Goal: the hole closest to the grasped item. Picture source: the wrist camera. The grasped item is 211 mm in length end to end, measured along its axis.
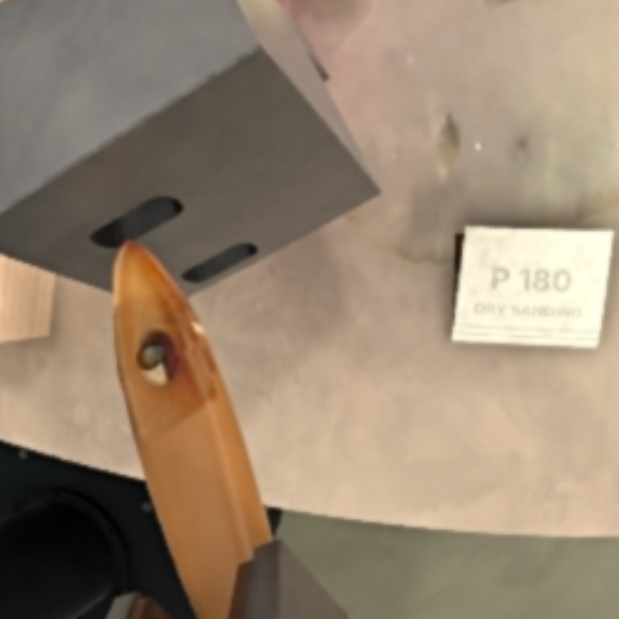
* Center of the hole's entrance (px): [136, 223]
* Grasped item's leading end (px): [129, 243]
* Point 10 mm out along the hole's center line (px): [147, 259]
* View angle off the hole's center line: 62°
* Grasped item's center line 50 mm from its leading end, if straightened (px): [193, 454]
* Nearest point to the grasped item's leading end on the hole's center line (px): [144, 249]
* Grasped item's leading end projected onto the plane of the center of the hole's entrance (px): [121, 216]

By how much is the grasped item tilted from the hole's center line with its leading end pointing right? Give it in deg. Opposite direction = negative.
0

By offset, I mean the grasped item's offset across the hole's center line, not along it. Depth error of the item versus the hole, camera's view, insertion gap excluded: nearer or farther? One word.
nearer

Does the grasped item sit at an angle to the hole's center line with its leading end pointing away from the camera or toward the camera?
Away

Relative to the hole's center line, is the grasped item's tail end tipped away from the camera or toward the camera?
Toward
